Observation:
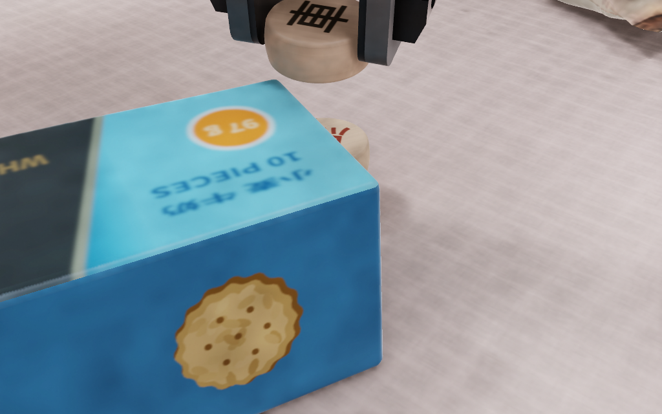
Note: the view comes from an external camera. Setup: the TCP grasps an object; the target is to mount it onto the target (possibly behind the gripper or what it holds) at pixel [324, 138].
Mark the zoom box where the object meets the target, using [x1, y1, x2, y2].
[160, 0, 460, 300]
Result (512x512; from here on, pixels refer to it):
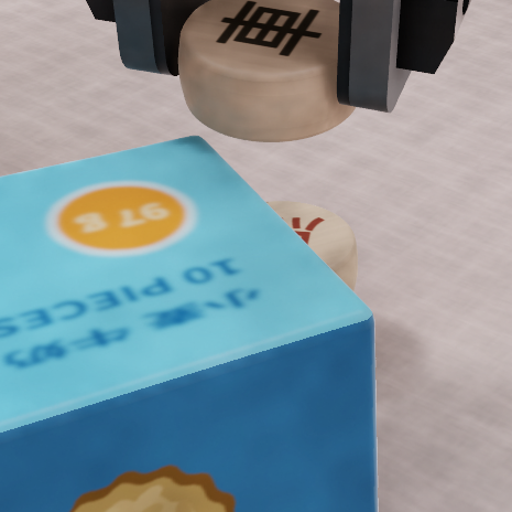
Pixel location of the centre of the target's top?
(280, 235)
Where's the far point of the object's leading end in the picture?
(272, 51)
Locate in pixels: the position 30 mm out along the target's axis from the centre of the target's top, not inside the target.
(281, 59)
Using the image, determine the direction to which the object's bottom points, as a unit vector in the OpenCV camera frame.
[0.00, 0.73, 0.68]
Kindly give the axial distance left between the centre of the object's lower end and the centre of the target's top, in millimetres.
30 mm
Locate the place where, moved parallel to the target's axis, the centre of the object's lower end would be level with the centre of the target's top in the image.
(272, 279)
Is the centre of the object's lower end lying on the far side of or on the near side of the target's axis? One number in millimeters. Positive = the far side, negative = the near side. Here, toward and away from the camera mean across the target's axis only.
-13
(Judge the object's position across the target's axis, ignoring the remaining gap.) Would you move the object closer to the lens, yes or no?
No
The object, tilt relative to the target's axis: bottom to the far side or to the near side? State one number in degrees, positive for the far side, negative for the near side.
6
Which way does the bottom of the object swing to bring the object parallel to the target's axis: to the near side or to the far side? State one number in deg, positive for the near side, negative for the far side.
6
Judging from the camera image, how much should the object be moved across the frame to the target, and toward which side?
1 mm toward the right
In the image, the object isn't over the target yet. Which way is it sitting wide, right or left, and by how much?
Left, 1 mm
